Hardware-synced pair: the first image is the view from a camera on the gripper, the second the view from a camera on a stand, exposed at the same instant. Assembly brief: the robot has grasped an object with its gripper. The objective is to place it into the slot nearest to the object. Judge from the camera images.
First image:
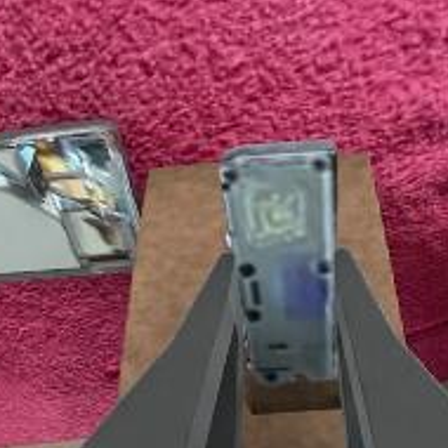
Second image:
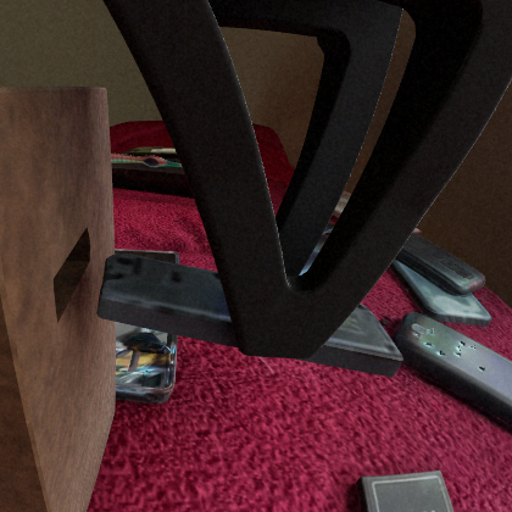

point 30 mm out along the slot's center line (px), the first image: (291, 330)
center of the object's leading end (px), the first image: (294, 379)
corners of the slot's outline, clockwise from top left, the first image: (244, 385), (347, 378), (351, 408), (245, 415)
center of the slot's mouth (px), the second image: (75, 267)
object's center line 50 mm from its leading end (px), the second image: (326, 325)
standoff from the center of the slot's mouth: 4.9 mm

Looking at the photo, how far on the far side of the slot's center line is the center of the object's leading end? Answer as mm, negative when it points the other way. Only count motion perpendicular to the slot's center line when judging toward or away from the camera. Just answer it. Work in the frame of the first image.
2.4
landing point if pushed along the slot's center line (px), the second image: (76, 277)
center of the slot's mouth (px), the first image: (297, 396)

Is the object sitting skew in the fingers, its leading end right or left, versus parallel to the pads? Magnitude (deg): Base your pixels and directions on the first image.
right, 1°
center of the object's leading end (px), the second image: (99, 278)

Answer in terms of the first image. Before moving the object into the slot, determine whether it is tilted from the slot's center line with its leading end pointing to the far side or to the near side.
near side

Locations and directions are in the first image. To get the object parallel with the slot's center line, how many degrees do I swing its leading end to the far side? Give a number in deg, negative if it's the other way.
9

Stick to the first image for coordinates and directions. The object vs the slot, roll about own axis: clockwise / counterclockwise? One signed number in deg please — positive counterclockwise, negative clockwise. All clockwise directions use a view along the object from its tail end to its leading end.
-2

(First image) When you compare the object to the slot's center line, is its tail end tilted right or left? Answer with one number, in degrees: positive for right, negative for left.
0

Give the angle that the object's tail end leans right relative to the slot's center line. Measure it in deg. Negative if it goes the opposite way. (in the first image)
0
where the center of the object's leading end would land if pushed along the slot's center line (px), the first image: (295, 388)
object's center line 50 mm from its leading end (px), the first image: (280, 218)
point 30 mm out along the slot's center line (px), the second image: (226, 277)
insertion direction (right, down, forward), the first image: [0.03, 0.63, 0.78]
